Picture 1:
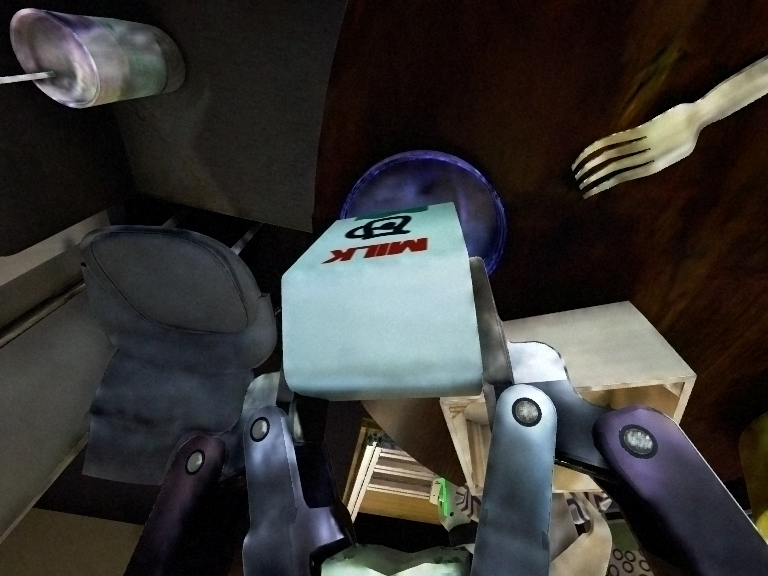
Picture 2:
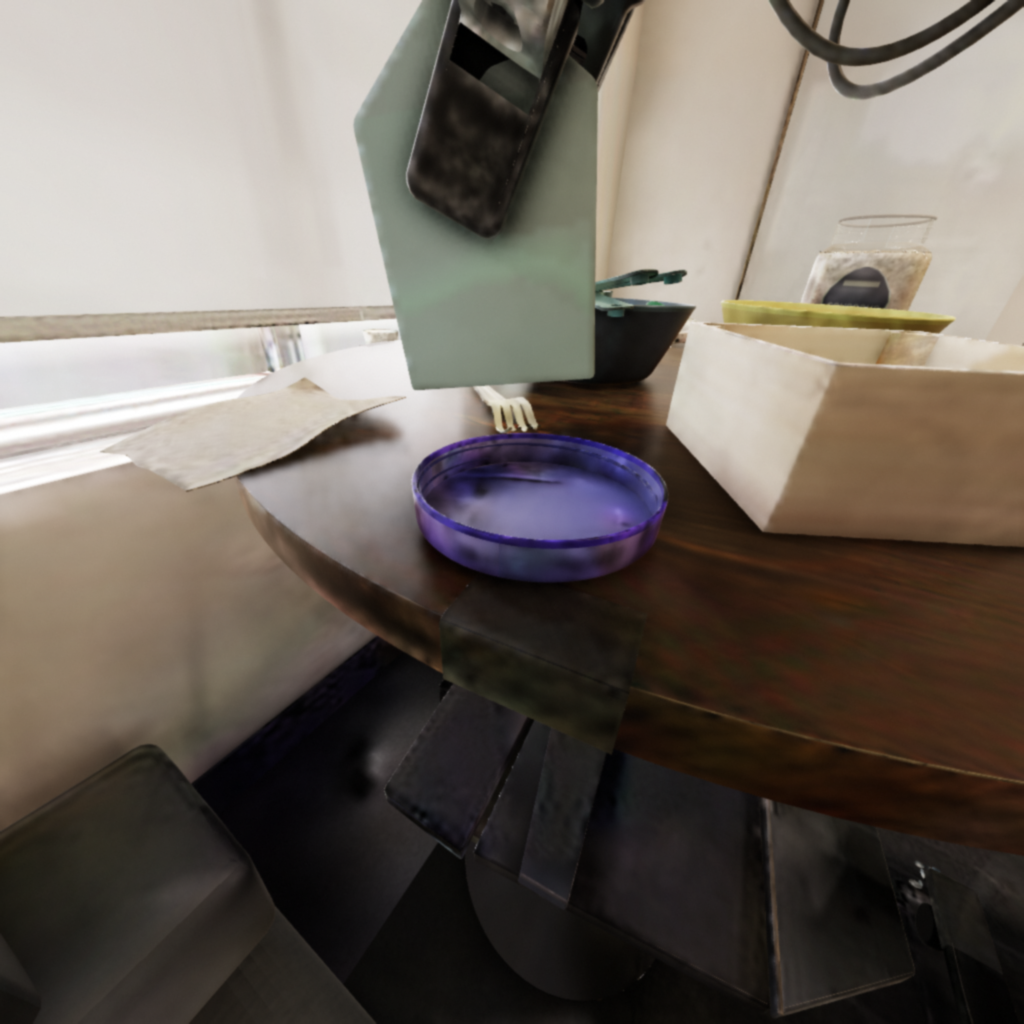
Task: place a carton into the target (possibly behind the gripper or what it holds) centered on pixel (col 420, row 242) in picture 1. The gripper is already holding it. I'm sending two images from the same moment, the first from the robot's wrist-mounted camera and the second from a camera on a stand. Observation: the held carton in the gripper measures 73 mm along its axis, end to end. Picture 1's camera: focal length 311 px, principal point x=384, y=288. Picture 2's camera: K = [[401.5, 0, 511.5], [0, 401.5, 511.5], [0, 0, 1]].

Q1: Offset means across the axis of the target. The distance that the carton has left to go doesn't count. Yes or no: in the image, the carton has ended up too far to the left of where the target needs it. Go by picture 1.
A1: Yes

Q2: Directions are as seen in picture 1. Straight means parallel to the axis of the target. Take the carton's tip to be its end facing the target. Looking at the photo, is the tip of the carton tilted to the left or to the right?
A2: To the right.

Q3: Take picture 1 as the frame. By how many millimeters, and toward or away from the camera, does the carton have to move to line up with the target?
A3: 9.1 mm away from the camera.

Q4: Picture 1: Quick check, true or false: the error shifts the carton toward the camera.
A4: True

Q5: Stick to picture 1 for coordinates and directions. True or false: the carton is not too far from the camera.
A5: True

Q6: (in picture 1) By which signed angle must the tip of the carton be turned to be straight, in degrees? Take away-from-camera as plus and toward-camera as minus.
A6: -7°

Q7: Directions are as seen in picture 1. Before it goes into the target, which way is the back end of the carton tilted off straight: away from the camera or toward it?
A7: The back end is tilted 7° toward the camera.
